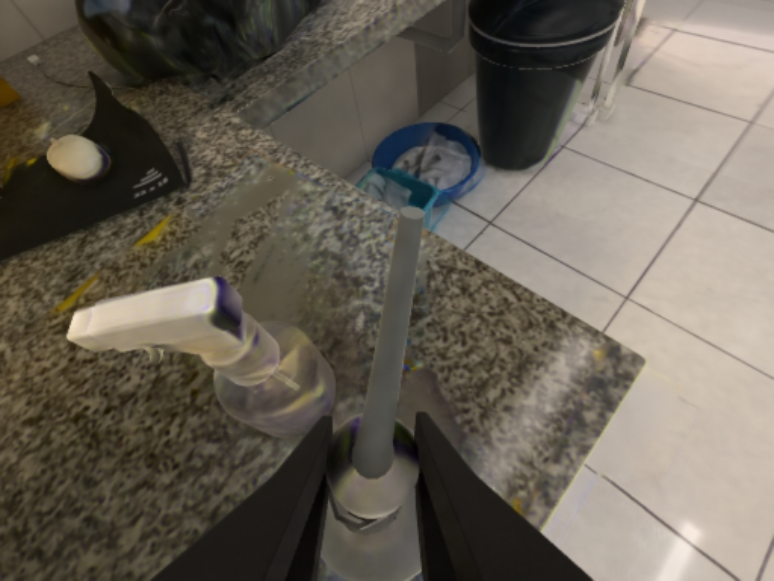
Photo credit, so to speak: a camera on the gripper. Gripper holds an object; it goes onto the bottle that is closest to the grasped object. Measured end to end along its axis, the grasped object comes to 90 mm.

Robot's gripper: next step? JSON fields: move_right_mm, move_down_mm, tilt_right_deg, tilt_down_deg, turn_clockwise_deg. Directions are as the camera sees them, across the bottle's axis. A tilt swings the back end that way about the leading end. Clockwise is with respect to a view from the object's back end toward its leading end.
{"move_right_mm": -4.9, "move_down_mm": 5.2, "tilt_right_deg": -10, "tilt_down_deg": 3, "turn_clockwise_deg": 0}
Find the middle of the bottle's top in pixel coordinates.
x=358, y=490
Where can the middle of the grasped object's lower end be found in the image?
x=372, y=470
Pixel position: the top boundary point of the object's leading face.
x=373, y=427
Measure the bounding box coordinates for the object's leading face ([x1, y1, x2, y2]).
[330, 427, 413, 518]
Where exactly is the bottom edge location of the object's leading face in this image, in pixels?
x=371, y=518
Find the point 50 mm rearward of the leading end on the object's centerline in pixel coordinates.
x=374, y=430
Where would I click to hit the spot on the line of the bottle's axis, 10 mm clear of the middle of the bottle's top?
x=351, y=488
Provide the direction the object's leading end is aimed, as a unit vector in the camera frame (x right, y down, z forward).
[-0.04, 0.56, 0.83]
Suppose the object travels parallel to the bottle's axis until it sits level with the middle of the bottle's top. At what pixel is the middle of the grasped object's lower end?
x=374, y=471
